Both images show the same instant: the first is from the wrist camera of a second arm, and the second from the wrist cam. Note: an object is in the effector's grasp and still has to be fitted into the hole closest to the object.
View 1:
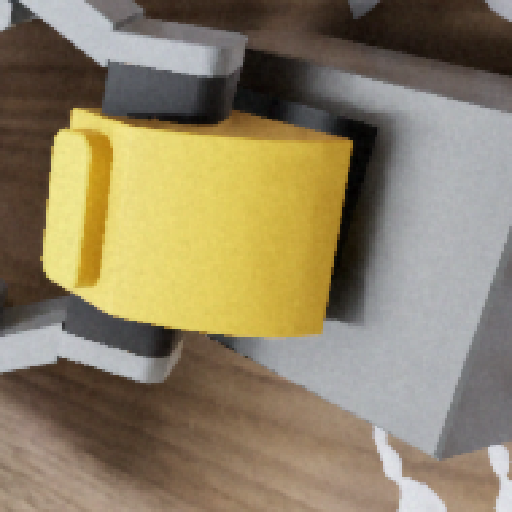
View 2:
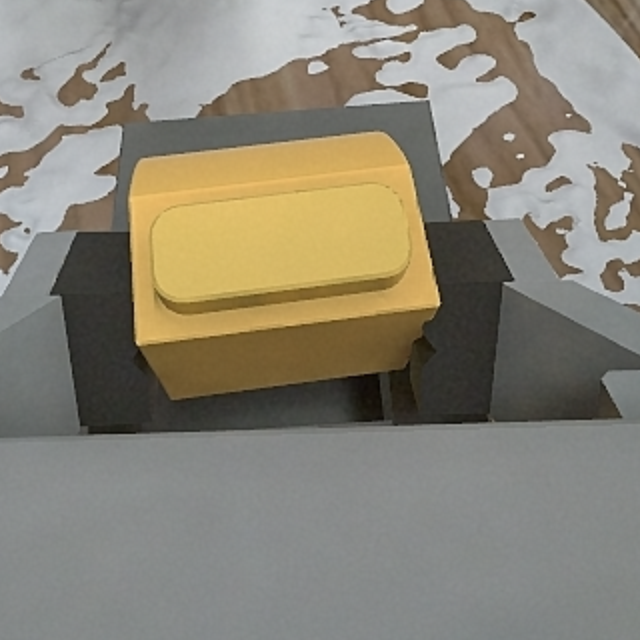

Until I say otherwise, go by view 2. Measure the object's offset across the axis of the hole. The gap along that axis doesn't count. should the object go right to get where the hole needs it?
no

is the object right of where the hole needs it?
yes

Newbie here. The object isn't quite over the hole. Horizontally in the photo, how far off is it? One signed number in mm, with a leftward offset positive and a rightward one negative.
-2 mm

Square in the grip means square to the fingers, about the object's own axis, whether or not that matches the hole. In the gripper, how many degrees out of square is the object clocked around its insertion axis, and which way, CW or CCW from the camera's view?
6° CCW

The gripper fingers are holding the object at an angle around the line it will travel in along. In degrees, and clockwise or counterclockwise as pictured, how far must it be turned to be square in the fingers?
6 degrees, clockwise

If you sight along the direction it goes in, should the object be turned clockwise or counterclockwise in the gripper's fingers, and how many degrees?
Clockwise, 6 degrees

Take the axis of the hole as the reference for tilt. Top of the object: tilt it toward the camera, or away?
Away

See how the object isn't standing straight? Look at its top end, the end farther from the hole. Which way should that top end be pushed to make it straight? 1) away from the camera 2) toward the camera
1

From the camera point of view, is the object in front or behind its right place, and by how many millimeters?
Behind, 4 mm

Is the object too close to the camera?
No.

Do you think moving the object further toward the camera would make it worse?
No

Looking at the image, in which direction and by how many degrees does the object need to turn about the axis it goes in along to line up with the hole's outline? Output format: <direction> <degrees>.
clockwise 5

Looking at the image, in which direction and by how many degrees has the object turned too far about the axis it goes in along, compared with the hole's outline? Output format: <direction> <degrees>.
counterclockwise 5

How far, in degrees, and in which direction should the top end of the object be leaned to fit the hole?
2° to the left

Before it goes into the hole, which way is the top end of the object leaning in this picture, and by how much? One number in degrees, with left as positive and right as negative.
-2°
